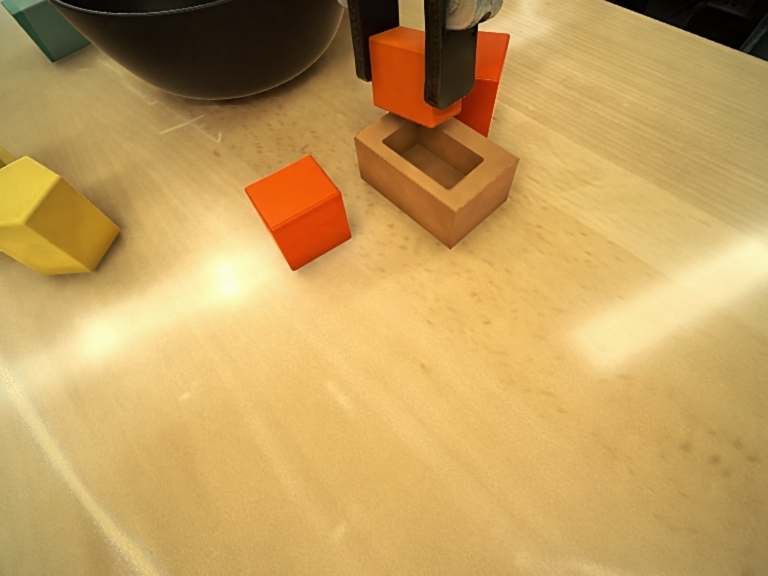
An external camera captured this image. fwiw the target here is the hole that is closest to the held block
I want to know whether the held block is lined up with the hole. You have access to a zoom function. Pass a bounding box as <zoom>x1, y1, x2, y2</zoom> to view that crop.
<zoom>310, 0, 540, 230</zoom>
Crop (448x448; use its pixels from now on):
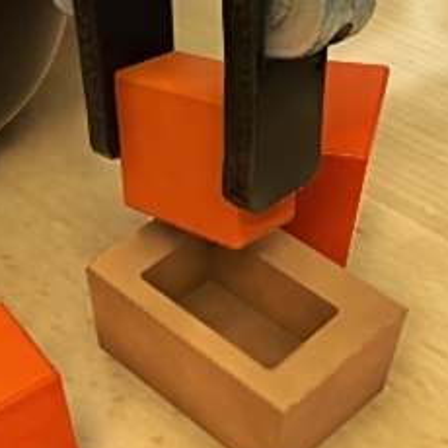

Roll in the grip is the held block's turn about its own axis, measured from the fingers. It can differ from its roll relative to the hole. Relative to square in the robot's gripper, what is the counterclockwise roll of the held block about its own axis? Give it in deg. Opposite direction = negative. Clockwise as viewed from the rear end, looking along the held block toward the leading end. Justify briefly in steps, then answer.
Across its leading end, its midline runs from (175, 228) to (236, 198)
Square in the fingers, that would run from (176, 229) to (236, 198)
So it's rolled about 1° clockwise
Answer: -1

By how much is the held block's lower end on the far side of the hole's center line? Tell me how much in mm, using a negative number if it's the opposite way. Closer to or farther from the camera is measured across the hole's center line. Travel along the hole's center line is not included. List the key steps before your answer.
Leading end at (206, 213), hole at (237, 293)
Gap along the axis ≈ 7.6 mm
Pushed straight in, it lands at (206, 241)
Its miss has a component of 52.4 px to the far side
Scale that way ≈ 3.09 px/mm
Offset = 52.4 / 3.09 = 17.0 mm
Answer: +17.0

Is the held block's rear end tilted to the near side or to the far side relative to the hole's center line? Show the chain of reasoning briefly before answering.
If it were straight, the held block would be seen about 52° from end-on
It's seen about 66° from end-on
Its rear end leans 66 - 52 = 14° to the far side, so its leading end points to the near side
Answer: Far side

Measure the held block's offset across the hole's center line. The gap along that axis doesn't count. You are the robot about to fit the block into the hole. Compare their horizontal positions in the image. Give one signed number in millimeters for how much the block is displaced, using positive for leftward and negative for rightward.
+7.4 mm

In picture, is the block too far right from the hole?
No

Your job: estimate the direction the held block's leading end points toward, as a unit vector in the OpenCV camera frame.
[0.10, 0.67, 0.74]

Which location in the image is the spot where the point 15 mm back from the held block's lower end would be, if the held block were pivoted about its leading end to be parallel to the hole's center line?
(206, 152)

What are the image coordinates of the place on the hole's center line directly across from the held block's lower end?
(239, 266)
